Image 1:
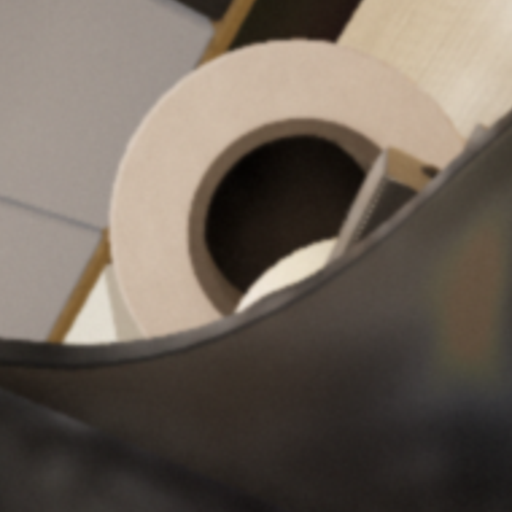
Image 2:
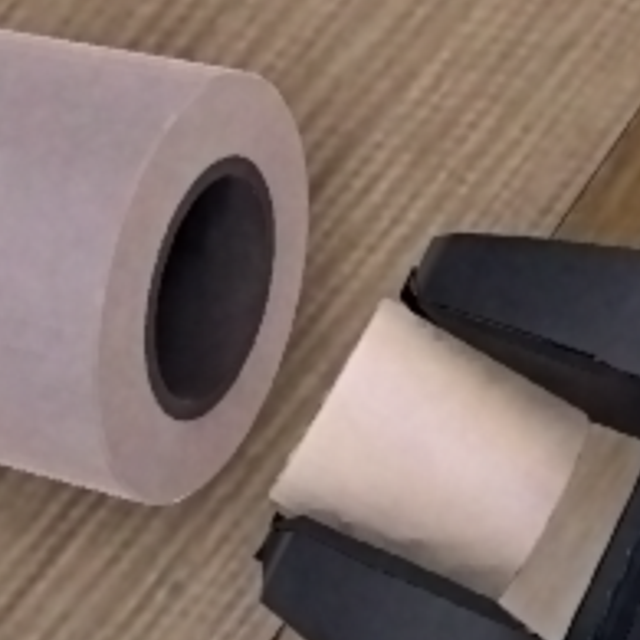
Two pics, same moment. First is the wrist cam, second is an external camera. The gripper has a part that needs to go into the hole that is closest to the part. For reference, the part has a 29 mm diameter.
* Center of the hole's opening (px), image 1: [305, 236]
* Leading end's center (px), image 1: [325, 330]
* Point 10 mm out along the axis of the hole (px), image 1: [314, 246]
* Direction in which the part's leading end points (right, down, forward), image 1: [-0.48, -0.54, 0.69]
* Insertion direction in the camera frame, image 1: [-0.22, -0.24, 0.95]
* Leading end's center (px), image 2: [326, 394]
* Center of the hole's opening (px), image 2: [214, 288]
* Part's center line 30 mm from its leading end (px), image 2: [530, 515]
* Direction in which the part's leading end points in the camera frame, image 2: [-0.86, -0.50, 0.03]
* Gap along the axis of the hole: 17.8 mm
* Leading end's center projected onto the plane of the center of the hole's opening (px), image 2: [202, 365]
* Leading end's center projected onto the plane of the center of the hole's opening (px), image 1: [307, 302]
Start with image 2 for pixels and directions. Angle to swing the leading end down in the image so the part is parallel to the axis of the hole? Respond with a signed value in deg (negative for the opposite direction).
17
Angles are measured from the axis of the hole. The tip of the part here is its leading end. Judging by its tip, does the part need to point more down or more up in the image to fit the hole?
down
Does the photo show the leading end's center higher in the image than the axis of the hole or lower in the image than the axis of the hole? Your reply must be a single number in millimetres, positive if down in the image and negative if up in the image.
10.0
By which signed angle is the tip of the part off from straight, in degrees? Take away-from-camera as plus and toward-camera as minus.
-22°
